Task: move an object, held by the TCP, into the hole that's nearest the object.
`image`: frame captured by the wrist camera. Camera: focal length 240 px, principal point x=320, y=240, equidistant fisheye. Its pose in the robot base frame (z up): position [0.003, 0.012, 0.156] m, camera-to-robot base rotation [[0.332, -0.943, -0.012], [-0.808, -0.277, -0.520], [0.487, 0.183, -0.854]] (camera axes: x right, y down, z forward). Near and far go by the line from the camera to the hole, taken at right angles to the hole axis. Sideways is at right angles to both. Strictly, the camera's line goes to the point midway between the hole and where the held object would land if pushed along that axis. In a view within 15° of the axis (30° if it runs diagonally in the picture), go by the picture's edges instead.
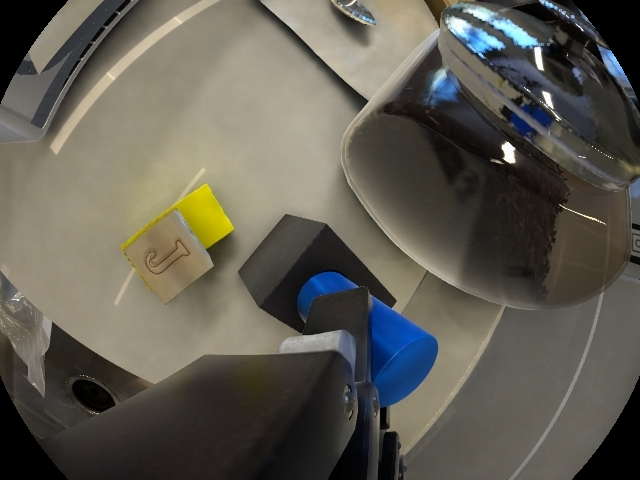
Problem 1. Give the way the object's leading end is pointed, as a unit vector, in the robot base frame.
[0.05, -0.06, -1.00]
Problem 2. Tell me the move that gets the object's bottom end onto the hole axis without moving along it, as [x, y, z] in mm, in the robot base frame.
[-0.9, -7.1, 0.0]
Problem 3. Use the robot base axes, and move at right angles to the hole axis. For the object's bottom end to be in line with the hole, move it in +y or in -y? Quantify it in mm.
7 mm -y
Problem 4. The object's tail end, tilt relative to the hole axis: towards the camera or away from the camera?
Towards
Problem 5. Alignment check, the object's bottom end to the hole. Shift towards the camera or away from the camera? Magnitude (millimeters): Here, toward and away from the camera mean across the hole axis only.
7 mm away
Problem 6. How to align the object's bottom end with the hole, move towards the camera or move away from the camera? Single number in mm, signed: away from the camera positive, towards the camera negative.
7
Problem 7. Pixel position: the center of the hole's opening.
x=326, y=296
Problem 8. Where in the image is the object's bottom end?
x=324, y=299
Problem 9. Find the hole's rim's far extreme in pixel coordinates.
x=343, y=309
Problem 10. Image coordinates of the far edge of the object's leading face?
x=341, y=311
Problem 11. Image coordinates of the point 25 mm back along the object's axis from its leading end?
x=350, y=324
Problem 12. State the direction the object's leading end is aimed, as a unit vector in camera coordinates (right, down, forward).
[-0.42, -0.22, 0.88]
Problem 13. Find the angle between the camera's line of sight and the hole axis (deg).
39
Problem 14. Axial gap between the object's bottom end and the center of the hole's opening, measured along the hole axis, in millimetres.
8 mm
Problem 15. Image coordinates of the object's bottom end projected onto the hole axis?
x=334, y=302
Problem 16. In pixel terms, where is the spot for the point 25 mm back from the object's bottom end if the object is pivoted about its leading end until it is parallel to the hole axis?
x=354, y=321
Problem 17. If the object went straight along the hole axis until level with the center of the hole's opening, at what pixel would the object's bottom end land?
x=316, y=293
